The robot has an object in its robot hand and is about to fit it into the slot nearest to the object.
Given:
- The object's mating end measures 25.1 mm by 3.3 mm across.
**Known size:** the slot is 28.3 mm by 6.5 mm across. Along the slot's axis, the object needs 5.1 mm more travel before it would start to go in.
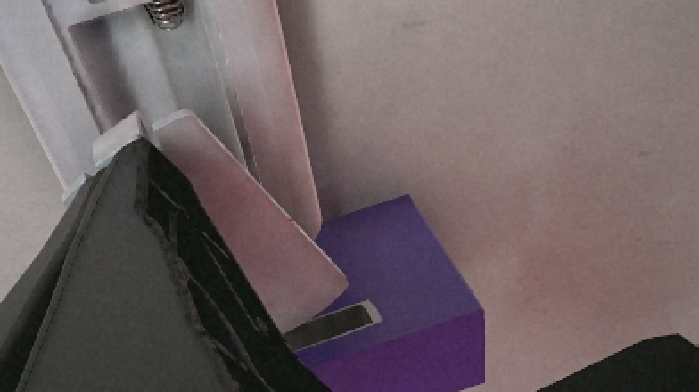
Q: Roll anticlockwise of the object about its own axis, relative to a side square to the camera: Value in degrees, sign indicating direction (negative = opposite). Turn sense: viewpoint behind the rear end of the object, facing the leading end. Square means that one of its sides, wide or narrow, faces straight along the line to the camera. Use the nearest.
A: -21

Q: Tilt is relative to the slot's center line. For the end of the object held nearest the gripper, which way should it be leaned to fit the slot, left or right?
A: right

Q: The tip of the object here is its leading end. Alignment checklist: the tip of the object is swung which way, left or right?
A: right

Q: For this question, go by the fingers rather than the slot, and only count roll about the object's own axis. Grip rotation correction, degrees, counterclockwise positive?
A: -3°

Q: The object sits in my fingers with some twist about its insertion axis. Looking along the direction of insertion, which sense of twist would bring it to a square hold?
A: Clockwise

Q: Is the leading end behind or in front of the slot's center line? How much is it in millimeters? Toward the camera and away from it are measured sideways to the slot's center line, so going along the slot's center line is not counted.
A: Behind, 0.5 mm

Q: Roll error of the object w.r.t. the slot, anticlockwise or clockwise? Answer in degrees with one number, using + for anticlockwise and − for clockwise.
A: 0

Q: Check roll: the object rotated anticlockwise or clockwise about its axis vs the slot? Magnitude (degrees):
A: 0°

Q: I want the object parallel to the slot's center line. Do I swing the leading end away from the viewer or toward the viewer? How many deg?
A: Toward, 8°

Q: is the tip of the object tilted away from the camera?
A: yes
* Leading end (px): (304, 316)
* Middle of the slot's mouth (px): (307, 333)
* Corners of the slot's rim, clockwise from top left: (242, 343), (363, 302), (373, 323), (249, 365)
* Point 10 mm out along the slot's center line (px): (299, 303)
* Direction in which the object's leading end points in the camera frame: [0.48, 0.48, 0.73]
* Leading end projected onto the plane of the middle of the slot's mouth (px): (308, 331)
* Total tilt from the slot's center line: 22°
